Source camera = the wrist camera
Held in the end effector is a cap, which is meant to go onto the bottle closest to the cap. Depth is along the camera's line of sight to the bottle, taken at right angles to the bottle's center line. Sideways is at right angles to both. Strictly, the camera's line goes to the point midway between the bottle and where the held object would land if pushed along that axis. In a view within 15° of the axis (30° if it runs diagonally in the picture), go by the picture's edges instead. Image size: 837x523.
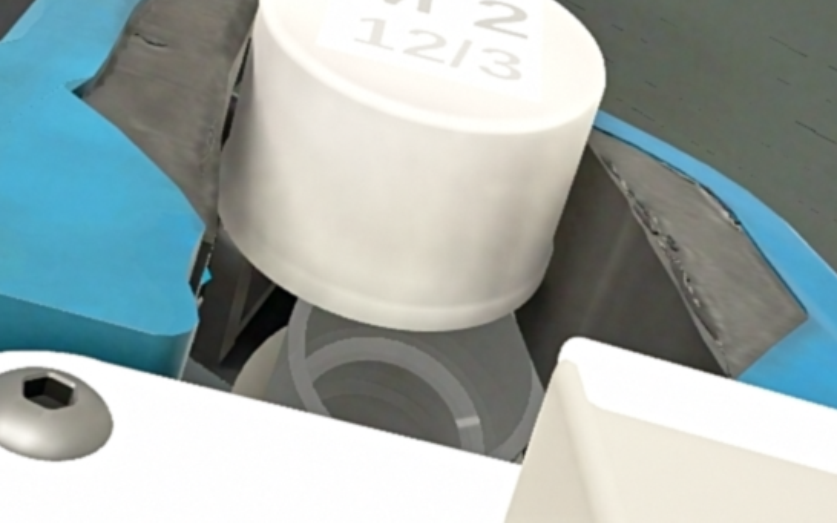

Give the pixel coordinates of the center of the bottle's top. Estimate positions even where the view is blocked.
(419, 354)
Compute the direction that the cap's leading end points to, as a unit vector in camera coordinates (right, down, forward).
[-0.20, 0.85, 0.49]
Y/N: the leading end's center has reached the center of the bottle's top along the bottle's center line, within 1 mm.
no
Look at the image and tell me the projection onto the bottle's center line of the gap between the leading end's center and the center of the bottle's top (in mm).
21
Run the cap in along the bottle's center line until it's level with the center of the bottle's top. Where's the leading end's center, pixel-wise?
(348, 299)
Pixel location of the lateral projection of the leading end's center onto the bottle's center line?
(461, 269)
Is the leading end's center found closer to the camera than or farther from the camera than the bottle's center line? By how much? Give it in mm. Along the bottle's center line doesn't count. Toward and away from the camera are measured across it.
3 mm farther
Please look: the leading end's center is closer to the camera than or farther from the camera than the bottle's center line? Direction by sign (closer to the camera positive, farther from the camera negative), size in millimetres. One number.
-3
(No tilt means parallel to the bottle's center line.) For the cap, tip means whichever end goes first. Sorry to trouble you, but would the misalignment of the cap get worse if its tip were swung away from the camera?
No
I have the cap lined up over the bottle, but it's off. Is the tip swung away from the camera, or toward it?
Toward the camera.
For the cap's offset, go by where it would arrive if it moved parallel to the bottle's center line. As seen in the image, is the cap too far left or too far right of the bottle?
Too far left
